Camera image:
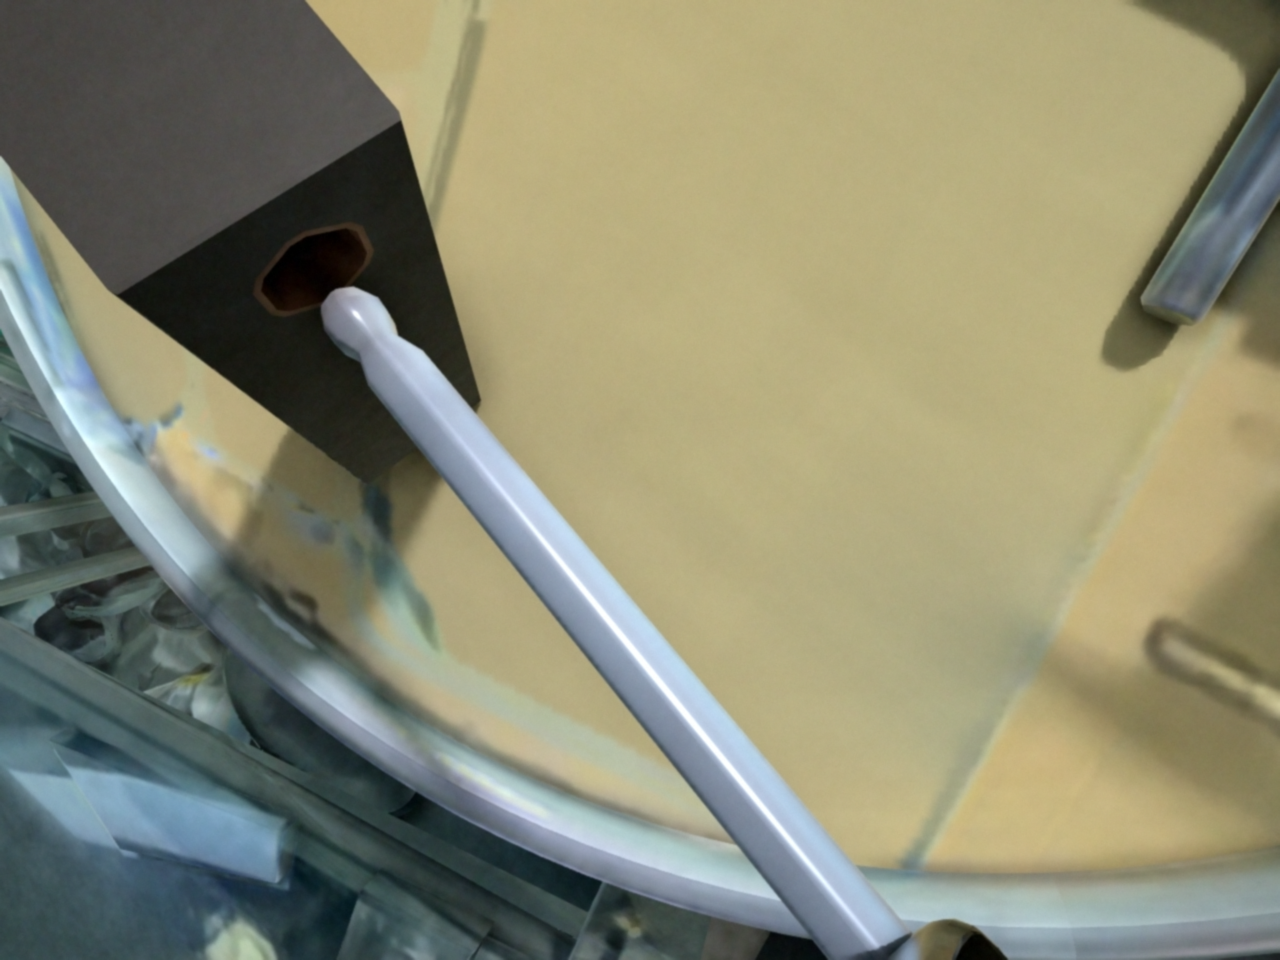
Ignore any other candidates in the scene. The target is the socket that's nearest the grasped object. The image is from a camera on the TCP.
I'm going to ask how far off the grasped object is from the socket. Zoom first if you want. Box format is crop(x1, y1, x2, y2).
crop(170, 150, 560, 540)
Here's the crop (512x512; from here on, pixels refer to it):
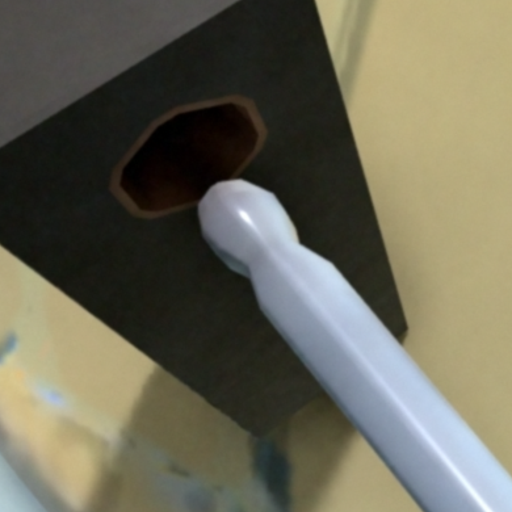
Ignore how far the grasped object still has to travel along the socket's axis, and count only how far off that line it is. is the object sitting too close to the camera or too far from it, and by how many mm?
too far from the camera, 3.7 mm
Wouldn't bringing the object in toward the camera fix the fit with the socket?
Yes
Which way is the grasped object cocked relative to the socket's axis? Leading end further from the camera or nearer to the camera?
Further
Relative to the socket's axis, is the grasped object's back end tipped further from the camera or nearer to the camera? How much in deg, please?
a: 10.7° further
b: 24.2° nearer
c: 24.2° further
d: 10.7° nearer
d
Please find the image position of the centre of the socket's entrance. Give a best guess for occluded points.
[192, 159]
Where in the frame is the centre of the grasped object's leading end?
[226, 202]
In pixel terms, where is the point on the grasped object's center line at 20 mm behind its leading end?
[371, 377]
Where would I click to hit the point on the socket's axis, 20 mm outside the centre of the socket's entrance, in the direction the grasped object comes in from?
[354, 355]
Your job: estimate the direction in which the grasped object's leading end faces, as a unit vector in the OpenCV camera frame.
[-0.65, -0.72, 0.24]
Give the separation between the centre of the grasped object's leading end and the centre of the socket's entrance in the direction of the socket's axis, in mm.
2.5 mm
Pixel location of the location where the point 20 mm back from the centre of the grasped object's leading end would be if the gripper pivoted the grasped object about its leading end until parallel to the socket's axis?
[381, 390]
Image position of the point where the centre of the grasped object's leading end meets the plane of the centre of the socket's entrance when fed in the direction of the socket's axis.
[207, 179]
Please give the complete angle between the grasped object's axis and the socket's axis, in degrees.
10.7°
